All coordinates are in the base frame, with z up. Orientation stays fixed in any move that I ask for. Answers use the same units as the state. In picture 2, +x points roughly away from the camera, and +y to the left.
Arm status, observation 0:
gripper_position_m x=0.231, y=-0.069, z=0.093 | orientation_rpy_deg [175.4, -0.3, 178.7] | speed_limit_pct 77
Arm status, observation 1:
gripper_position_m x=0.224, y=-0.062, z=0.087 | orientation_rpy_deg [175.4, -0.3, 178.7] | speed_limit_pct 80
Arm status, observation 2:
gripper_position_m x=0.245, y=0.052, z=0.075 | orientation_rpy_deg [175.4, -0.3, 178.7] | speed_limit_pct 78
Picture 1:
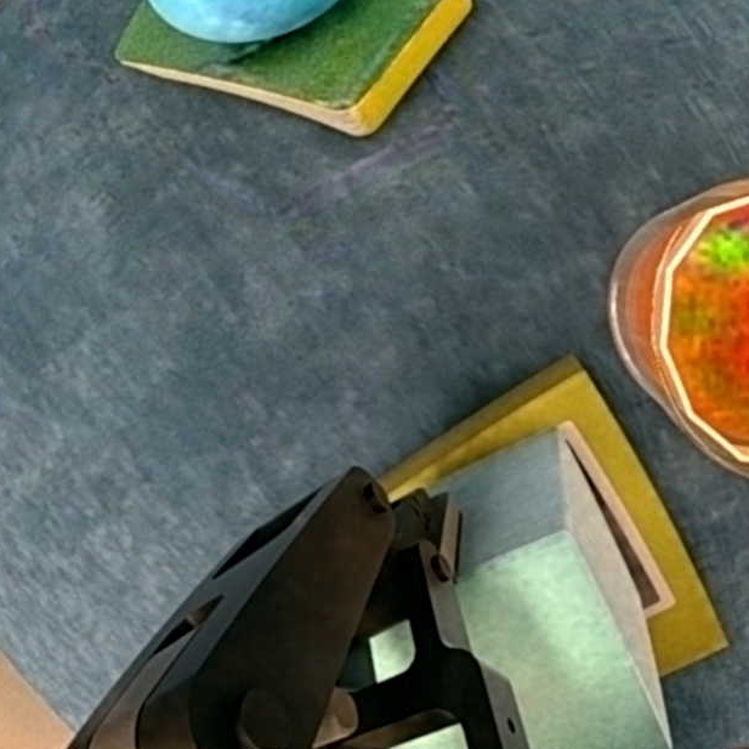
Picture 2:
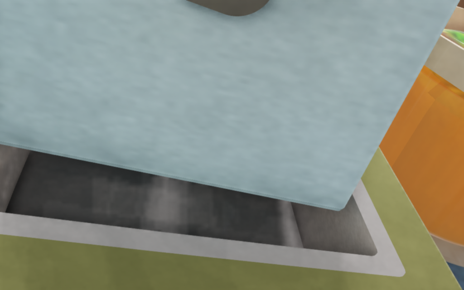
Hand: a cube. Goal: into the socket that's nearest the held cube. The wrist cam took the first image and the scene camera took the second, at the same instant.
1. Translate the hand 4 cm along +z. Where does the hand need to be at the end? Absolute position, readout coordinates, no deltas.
x=0.245, y=0.052, z=0.115

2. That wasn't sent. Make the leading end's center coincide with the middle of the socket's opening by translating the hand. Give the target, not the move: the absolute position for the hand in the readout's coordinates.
x=0.235, y=0.049, z=0.073

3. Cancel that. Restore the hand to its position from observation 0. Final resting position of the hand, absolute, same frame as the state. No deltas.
x=0.231, y=-0.069, z=0.093
